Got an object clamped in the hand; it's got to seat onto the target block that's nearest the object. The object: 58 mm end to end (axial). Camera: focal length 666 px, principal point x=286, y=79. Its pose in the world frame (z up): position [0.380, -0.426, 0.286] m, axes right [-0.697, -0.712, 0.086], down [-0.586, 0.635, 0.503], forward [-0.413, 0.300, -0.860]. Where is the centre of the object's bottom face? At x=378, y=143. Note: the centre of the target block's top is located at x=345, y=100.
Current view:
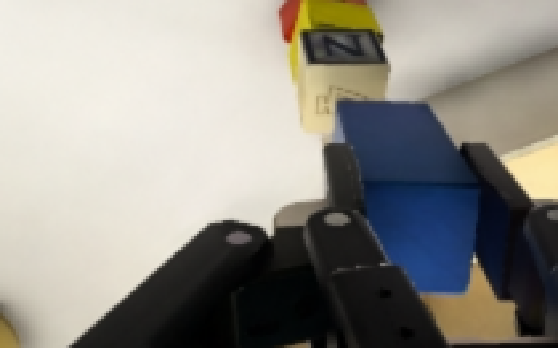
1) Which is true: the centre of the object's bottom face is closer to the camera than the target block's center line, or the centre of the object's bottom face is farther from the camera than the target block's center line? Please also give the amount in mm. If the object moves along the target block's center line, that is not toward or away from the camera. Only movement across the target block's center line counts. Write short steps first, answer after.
Leading end at x=378, y=143, target block at x=345, y=100
Gap along the axis ≈ 32.7 mm
Pushed straight on, it lands at x=359, y=90
Its miss has a component of 5.3 px closer to the camera
Scale that way ≈ 2.33 px/mm
Offset = 5.3 / 2.33 = 2.3 mm
Answer: closer, 2.3 mm

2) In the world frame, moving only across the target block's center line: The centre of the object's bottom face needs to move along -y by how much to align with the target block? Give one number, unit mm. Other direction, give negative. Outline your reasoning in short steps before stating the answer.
Move right ≈ -5.7 mm, along [-0.44, -0.90, 0.00]
Move farther from the camera ≈ 2.3 mm, along [-0.90, 0.44, 0.00]
y: -5.7 × -0.9 + 2.3 × 0.44 = 6.1 mm
Answer: -6.1

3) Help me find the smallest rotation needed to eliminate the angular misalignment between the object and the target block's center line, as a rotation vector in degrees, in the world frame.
[-6, -12, 0]

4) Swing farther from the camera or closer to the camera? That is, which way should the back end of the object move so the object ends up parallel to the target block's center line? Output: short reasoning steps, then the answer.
If it were straight, the object would be seen about 38° from end-on
It's seen about 24° from end-on
Its back end leans 38 - 24 = 14° closer to the camera, so its leading end points farther from the camera
Answer: farther

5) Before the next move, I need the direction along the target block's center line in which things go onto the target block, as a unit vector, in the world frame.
[0.00, 0.00, -1.00]

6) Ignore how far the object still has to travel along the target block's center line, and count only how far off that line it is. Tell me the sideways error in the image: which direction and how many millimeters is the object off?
Right, 5.7 mm

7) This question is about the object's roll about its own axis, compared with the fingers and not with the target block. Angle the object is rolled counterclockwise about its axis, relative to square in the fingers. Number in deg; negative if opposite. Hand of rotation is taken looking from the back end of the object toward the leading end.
-3

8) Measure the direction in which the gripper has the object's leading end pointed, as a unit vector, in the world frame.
[-0.21, 0.11, -0.97]

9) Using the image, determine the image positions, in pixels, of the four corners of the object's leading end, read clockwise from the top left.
x=334, y=98, x=429, y=101, x=420, y=187, x=328, y=184

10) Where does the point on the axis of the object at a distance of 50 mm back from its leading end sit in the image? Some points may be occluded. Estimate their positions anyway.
x=407, y=222

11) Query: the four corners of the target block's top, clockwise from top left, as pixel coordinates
x=307, y=64, x=391, y=63, x=381, y=133, x=302, y=135

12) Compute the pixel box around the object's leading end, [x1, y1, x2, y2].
[328, 98, 429, 187]

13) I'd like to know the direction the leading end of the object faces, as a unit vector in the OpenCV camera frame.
[-0.01, -0.29, 0.96]

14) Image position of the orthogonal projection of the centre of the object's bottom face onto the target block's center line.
x=362, y=154
